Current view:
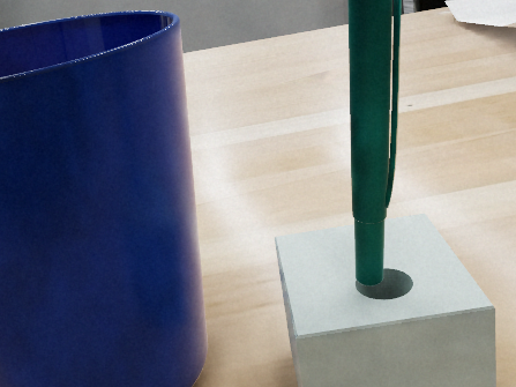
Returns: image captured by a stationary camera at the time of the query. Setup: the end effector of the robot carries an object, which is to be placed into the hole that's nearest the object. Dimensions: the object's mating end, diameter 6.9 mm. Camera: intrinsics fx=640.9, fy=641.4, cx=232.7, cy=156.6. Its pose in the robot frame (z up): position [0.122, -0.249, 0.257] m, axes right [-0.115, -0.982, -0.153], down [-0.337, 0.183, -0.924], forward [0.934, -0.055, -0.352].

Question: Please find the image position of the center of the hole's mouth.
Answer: (383, 283)
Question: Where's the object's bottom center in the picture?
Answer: (369, 279)
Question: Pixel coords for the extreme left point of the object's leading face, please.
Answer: (355, 278)
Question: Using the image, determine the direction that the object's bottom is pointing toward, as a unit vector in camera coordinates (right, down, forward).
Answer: [0.08, 0.91, 0.41]
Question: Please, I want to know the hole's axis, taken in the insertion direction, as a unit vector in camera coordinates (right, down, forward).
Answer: [0.15, 0.92, 0.35]
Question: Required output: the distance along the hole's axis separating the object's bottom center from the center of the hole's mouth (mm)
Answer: 1.8 mm
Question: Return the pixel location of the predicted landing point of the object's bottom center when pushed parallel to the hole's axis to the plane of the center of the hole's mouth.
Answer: (369, 286)
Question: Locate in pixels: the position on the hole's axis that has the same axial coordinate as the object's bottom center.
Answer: (383, 276)
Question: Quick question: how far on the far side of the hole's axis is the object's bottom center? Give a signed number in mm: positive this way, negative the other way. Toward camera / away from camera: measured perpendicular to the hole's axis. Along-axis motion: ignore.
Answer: -0.8
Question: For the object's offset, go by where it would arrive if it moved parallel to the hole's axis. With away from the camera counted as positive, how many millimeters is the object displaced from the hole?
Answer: -0.8 mm
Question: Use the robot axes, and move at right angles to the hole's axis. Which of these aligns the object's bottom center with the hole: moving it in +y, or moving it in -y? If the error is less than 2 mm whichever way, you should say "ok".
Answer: -y
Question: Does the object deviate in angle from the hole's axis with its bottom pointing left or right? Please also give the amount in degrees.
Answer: left, 5 degrees
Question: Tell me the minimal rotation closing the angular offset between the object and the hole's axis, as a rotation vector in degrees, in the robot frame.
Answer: [-4, 4, 0]
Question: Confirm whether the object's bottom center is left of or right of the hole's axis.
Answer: left
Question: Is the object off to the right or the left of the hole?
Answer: It's off to the left.
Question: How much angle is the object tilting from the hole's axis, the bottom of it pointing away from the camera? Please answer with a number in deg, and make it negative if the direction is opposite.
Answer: 3
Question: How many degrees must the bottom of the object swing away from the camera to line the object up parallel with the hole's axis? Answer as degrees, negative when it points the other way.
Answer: -3
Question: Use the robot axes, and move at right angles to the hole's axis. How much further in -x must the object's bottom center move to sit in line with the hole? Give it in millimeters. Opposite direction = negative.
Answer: 0.0
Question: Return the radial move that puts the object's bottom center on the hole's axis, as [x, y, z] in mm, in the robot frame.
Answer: [0.0, -3.1, 0.0]
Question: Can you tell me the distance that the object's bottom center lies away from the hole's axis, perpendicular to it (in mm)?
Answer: 3.1 mm
